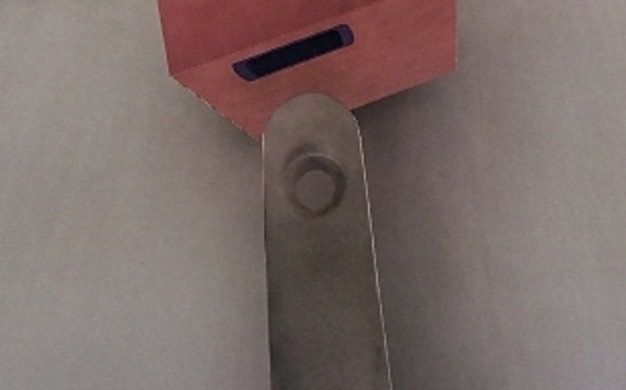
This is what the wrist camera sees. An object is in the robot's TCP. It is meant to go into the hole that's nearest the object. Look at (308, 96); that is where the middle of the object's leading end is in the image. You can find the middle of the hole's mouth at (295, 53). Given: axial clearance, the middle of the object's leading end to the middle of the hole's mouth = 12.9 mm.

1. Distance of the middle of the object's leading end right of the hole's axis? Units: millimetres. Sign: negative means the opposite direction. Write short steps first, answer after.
Leading end at (308, 96), hole at (295, 53)
Gap along the axis ≈ 12.9 mm
Pushed straight in, it lands at (295, 53)
Its miss has a component of 0.3 px right
Scale that way ≈ 3.74 px/mm
Offset = 0.3 / 3.74 = 0.1 mm
Final answer: 0.1
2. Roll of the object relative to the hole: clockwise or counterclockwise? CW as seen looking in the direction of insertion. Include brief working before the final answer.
Across its leading end, its midline runs from (285, 98) to (330, 94)
Matched to the hole, that would run from (286, 100) to (330, 92)
So it's rolled about 11° clockwise
Final answer: Clockwise
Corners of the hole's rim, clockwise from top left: (242, 63), (337, 28), (345, 44), (255, 77)
